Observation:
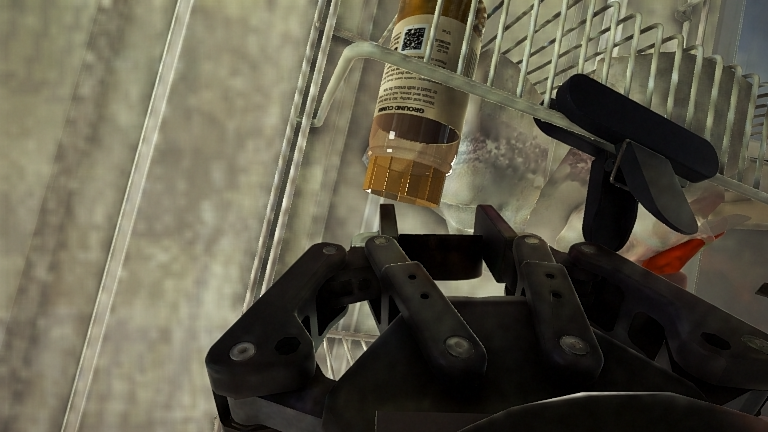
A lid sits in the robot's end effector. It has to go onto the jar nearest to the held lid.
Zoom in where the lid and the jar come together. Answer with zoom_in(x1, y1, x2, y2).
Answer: zoom_in(280, 80, 550, 350)
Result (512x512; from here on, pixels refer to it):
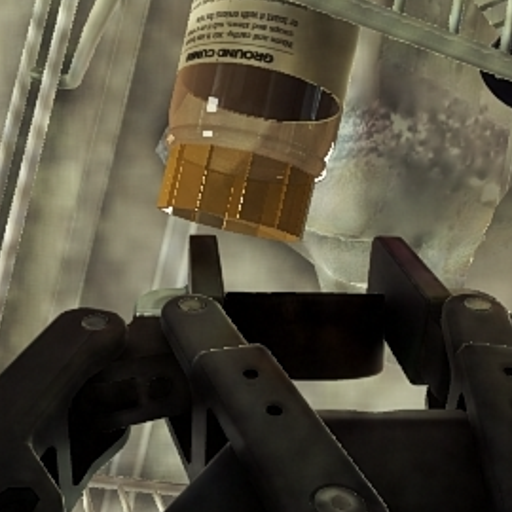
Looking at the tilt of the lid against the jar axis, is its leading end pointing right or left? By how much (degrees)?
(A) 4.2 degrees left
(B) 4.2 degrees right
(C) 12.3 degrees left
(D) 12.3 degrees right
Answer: C
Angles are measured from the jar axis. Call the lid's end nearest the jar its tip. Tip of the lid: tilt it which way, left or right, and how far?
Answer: 12.3° to the right
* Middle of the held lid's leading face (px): (295,292)
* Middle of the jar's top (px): (229,225)
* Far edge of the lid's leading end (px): (290,292)
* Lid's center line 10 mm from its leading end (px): (295,331)
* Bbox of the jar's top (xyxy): [157, 206, 301, 242]
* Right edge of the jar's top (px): (302,241)
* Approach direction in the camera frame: [0.22, -0.97, 0.04]
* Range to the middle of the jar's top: 16.9 cm
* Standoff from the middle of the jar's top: 13.3 mm
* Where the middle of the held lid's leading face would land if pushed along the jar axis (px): (306,242)
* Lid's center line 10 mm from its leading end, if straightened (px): (287,330)
